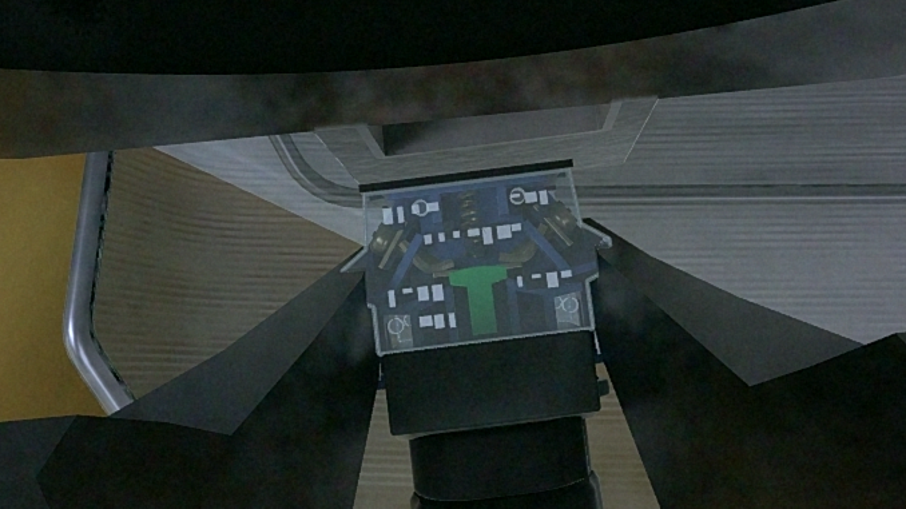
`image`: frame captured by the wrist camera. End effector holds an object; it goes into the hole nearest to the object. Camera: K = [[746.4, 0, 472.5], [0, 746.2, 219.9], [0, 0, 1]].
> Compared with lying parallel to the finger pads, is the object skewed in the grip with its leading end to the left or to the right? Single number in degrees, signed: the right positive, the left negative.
-2

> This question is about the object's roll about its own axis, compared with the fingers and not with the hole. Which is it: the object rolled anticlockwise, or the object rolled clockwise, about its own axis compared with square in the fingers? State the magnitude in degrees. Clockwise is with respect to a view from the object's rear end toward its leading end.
0°

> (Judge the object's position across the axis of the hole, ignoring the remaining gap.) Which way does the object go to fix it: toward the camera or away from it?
Away from the camera, 8.2 mm.

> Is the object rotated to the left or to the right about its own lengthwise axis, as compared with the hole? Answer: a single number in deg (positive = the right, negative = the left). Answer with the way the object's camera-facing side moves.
2

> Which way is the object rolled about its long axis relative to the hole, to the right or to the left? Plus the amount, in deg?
2° right

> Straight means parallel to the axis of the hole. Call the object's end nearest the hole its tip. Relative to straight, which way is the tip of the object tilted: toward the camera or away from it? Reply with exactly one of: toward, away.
toward

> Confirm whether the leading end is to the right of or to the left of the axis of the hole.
Left

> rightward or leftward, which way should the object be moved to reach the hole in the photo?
rightward
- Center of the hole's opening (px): x=490, y=117
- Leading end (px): x=467, y=184
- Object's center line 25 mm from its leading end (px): x=485, y=337
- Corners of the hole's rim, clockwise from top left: x=351, y=102, x=624, y=68, x=601, y=129, x=385, y=156
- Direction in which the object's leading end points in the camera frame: [-0.12, -0.99, 0.09]
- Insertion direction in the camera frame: [-0.11, -0.98, 0.19]
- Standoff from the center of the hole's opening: 13.8 mm
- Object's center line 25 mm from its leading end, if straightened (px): x=484, y=337
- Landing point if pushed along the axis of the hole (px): x=458, y=105
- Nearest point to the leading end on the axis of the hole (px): x=499, y=192
